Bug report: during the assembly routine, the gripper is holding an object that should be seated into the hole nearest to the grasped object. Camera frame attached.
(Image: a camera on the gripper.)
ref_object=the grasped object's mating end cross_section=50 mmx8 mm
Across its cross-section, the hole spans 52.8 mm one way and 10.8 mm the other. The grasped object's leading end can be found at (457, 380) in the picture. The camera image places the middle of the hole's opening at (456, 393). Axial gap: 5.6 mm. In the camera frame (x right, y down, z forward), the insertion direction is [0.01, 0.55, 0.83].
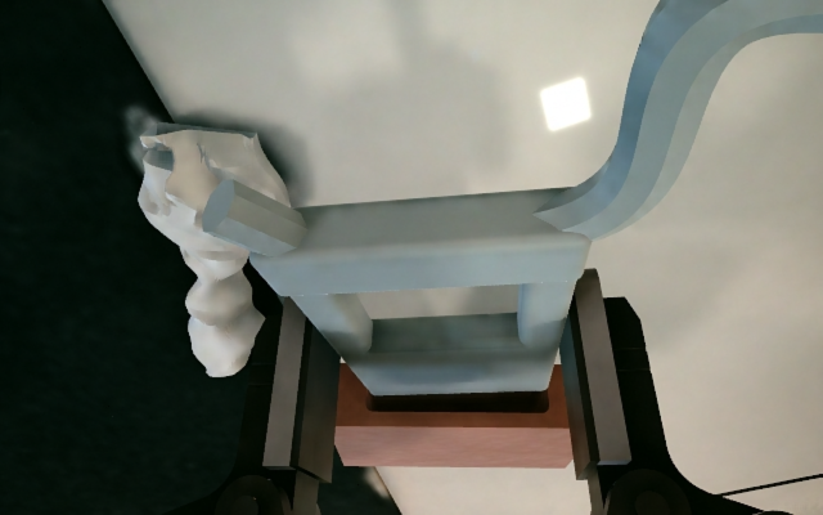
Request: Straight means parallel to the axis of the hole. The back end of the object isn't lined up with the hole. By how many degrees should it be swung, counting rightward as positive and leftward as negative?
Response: +6°

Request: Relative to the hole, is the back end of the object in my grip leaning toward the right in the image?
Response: No

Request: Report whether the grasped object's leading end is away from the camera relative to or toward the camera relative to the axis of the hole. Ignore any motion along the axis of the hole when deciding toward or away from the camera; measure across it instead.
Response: Away

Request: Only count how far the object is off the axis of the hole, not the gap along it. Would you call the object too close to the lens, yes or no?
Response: No

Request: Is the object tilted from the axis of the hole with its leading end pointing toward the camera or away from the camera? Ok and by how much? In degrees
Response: 8° away

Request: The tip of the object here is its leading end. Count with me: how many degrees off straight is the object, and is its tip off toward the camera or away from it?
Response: 8 degrees, away from the camera.

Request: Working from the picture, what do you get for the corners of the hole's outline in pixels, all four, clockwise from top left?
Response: (367, 375), (545, 377), (550, 413), (364, 411)

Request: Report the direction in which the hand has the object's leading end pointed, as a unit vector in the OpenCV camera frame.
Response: [0.14, 0.45, 0.88]

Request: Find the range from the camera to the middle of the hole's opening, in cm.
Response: 17.0 cm

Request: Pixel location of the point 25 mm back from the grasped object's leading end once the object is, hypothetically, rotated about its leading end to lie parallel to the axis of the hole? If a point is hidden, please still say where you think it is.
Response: (463, 342)

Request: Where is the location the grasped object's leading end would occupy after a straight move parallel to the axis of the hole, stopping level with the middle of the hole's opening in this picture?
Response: (456, 387)

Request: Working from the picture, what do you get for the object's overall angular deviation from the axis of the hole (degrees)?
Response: 10
